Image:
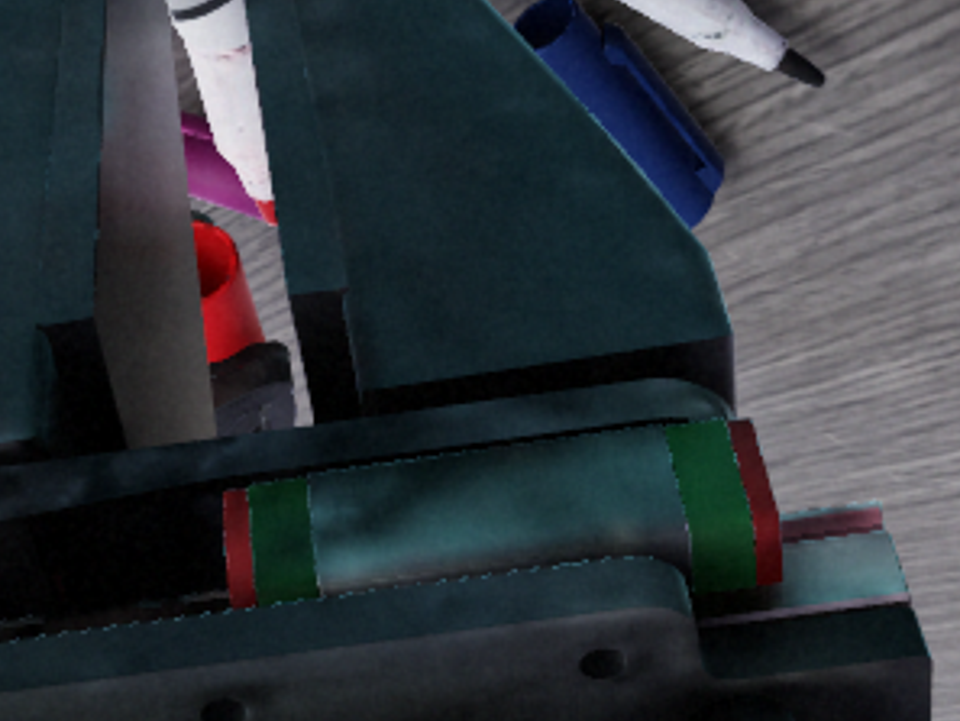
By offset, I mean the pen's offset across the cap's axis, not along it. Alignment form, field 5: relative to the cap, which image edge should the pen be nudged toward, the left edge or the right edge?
Left edge
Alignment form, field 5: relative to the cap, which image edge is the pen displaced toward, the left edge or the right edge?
Right edge
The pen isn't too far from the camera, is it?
Yes, it is.
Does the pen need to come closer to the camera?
Yes.
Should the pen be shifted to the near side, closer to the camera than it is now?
Yes
